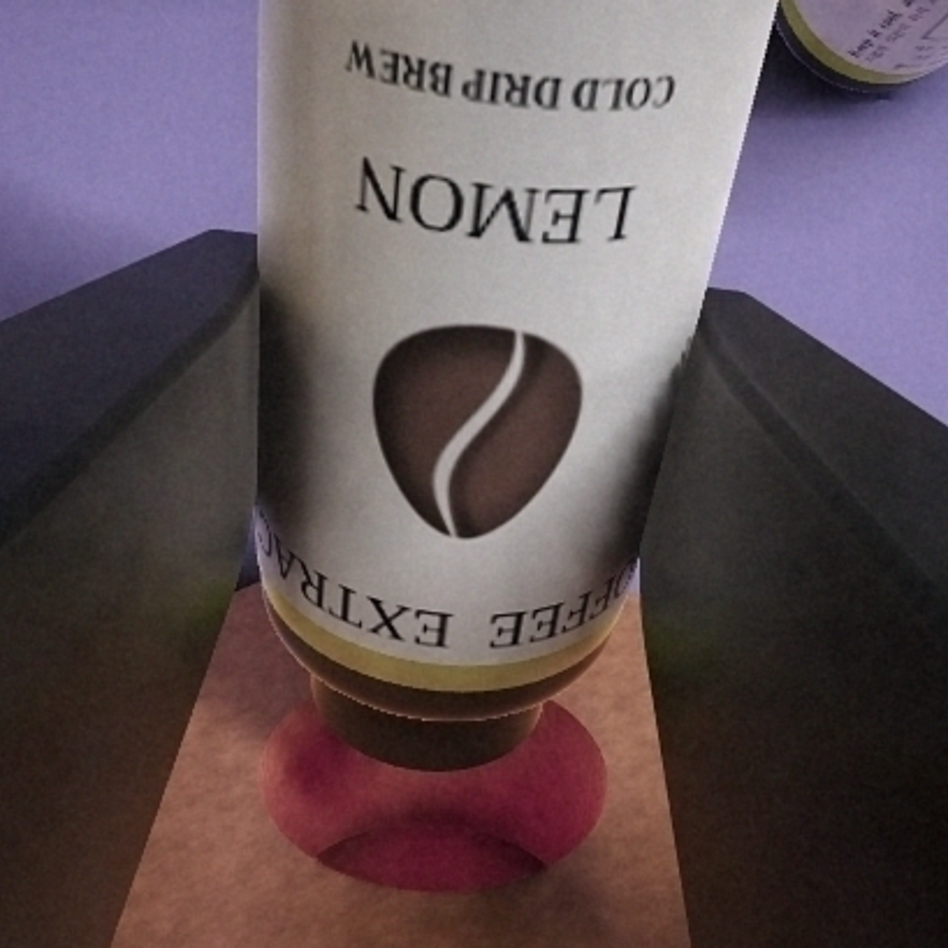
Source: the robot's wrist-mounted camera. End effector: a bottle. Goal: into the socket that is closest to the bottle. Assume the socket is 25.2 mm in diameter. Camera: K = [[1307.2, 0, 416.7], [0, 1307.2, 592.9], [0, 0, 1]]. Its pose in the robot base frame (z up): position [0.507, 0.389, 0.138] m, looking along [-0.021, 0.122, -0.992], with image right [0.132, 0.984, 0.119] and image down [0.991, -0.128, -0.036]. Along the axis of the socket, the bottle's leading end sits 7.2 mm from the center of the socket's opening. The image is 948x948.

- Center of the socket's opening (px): [433, 766]
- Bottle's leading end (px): [427, 685]
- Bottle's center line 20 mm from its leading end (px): [457, 444]
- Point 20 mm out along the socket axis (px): [442, 522]
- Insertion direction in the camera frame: [-0.02, 0.85, 0.52]
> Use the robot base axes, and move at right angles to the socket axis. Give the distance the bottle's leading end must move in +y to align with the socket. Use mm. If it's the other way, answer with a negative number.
+1
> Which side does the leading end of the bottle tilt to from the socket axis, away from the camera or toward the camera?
Away
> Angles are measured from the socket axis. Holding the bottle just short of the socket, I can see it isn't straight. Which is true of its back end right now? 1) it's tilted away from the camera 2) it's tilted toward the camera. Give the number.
2
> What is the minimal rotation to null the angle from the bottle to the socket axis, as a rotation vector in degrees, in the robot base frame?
[1, -9, 2]
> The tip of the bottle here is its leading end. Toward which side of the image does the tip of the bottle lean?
Left
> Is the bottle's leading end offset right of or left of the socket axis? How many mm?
Left, 1 mm
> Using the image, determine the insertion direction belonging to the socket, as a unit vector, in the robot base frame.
[0.83, -0.07, -0.55]
